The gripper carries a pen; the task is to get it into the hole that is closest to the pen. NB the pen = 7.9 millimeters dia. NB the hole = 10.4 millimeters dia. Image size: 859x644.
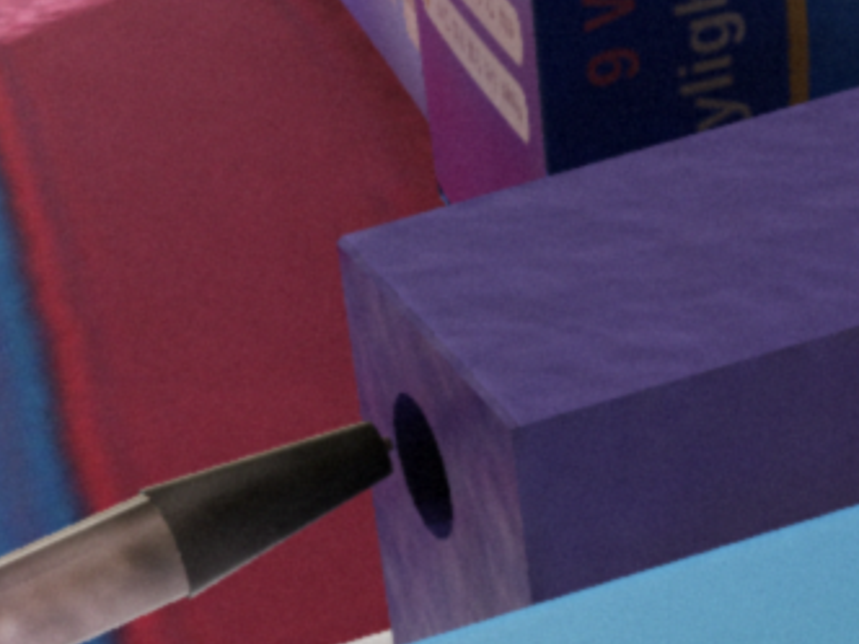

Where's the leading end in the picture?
(392, 441)

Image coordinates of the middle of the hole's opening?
(422, 466)

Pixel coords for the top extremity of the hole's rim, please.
(400, 391)

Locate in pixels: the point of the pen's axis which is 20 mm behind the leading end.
(124, 562)

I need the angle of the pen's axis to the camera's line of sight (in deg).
77.4°

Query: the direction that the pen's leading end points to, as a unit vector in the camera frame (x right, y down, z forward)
[0.90, -0.41, 0.12]

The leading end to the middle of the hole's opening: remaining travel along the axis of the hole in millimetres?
2.4 mm

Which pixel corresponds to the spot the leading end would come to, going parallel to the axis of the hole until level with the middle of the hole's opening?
(425, 431)

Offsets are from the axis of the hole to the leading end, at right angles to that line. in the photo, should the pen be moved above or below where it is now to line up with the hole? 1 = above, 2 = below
2

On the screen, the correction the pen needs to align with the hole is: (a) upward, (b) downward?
(b) downward

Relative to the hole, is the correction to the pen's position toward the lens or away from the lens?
Away from the lens

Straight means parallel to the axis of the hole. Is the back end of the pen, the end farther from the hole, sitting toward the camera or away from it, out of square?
Away from it

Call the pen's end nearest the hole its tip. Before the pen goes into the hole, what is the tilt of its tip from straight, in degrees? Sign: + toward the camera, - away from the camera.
+2.6°

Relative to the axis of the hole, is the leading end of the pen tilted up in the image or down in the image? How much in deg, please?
up, 7.7°

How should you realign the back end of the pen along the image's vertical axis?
Tilt it up
